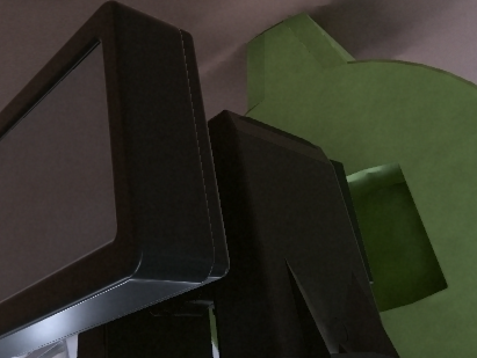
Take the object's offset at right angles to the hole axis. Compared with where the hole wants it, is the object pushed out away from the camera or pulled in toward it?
Pushed out

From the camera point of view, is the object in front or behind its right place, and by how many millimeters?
Behind, 7.3 mm

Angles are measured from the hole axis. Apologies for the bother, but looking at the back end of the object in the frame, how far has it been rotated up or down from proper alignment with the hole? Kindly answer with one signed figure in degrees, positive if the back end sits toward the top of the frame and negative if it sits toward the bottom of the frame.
+2.8°

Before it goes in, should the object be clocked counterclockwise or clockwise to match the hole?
counterclockwise

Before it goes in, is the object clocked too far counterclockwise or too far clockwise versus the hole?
clockwise

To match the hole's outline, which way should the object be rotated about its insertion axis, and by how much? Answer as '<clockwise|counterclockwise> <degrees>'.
counterclockwise 1.8

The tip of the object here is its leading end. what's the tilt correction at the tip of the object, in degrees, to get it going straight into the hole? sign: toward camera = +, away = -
-16.9°

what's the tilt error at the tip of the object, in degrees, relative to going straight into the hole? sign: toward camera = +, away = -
+16.9°
